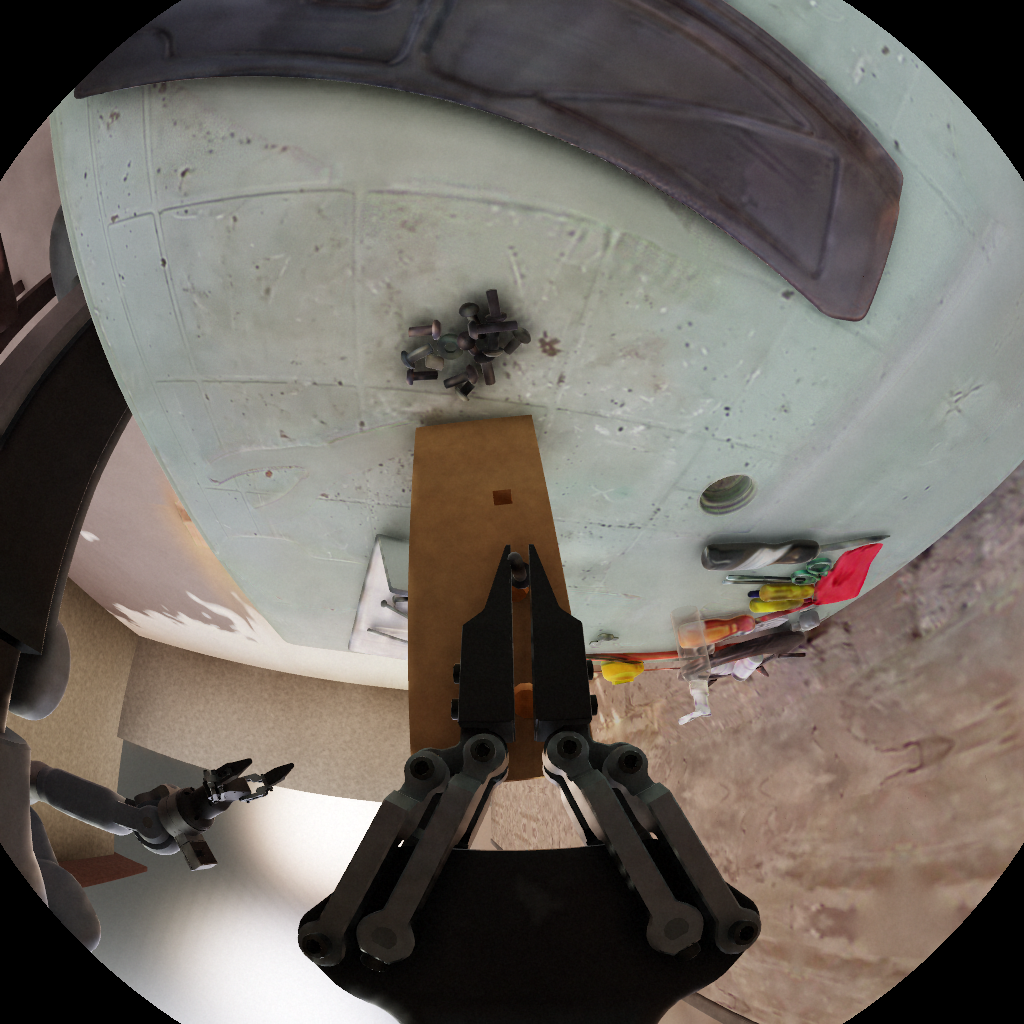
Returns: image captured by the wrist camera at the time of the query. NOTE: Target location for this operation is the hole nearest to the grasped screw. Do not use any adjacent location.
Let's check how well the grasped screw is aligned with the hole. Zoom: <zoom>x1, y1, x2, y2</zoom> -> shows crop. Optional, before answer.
<zoom>450, 480, 590, 620</zoom>
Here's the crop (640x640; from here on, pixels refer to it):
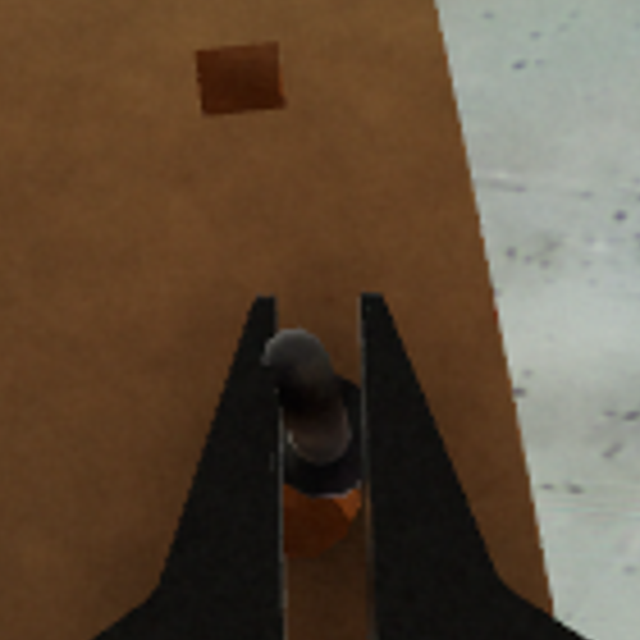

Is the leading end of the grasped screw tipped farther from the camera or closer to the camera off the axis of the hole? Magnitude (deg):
farther, 13°

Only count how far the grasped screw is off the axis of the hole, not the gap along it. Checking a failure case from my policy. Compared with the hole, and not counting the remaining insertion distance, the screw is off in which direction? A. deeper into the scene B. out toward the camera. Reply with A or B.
B

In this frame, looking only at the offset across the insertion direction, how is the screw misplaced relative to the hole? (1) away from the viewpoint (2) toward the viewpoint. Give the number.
2
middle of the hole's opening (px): [288, 490]
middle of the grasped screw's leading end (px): [321, 441]
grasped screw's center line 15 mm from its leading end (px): [317, 387]
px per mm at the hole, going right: 12.4
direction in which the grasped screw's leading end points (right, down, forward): [0.04, 0.39, 0.92]
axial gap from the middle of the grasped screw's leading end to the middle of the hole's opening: 12.2 mm
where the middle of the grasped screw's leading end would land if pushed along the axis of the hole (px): [325, 510]
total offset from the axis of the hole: 3.5 mm
